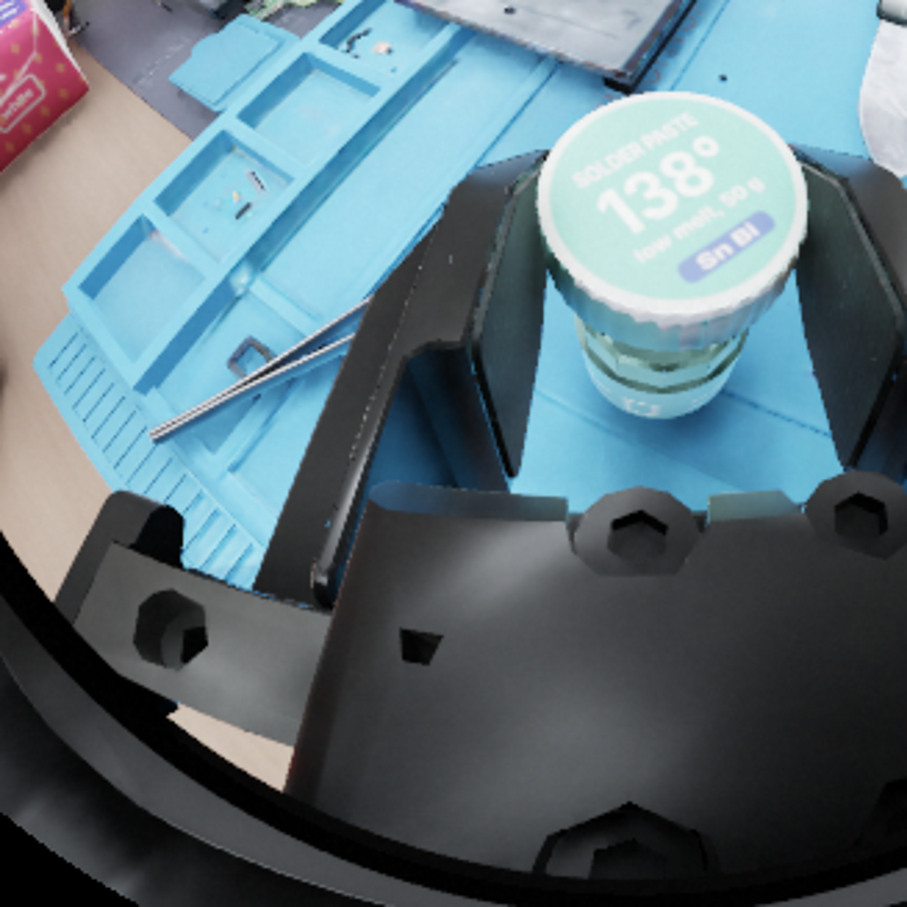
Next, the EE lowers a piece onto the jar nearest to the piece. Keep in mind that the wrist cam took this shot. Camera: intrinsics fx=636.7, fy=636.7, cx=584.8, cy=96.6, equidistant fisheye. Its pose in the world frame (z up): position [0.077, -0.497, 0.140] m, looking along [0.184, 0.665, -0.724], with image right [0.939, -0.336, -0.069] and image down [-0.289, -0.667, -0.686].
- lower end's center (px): (670, 235)
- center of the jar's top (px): (664, 290)
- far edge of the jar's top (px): (670, 216)
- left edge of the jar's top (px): (576, 283)
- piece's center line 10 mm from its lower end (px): (673, 197)
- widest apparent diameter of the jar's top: 172 px
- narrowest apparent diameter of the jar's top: 152 px
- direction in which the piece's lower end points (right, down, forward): [0.06, 0.70, 0.71]
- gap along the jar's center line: 24.1 mm
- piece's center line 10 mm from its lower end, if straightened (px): (672, 198)
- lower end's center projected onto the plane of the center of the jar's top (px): (664, 302)

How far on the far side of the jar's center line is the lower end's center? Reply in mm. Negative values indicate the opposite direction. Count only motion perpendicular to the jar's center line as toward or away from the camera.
-2.5

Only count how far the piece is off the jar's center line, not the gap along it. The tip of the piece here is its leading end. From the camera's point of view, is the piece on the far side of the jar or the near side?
The near side

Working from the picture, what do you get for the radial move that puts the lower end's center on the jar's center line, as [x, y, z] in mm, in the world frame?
[1.0, 2.3, 0.0]

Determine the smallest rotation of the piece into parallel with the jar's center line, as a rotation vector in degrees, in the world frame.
[1, -1, 0]

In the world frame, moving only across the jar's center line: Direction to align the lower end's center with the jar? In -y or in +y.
+y
